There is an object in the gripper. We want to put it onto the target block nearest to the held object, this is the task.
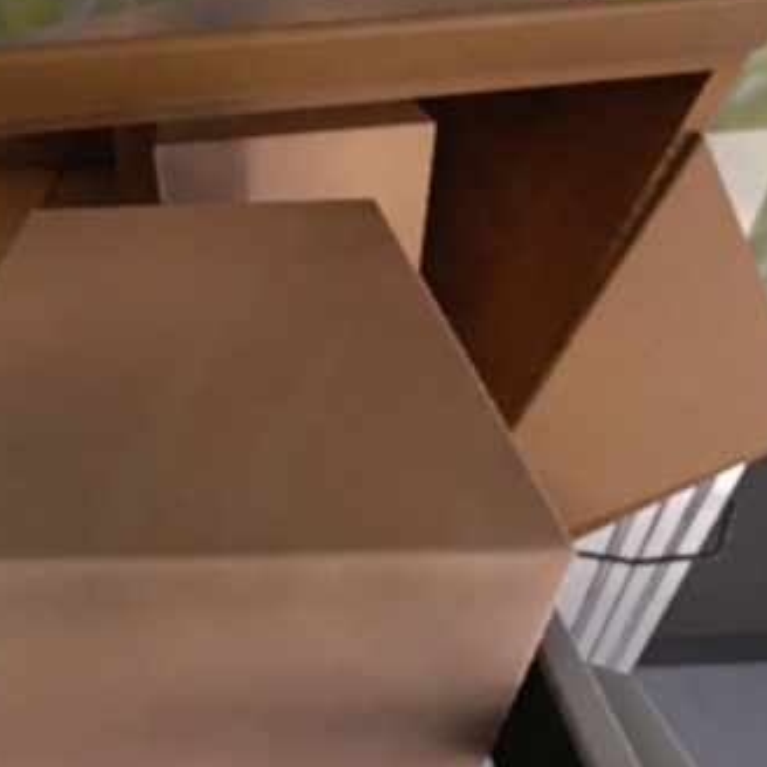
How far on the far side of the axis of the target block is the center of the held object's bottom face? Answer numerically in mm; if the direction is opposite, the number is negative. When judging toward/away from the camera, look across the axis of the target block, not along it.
-5.6

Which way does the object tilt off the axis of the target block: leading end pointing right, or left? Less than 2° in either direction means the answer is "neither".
neither
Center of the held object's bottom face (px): (209, 332)
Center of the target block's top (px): (146, 156)
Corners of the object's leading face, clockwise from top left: (29, 208), (381, 195), (350, 430), (76, 438)
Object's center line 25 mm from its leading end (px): (213, 448)
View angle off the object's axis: 42°
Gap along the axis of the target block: 86.6 mm
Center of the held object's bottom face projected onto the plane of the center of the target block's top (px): (202, 145)
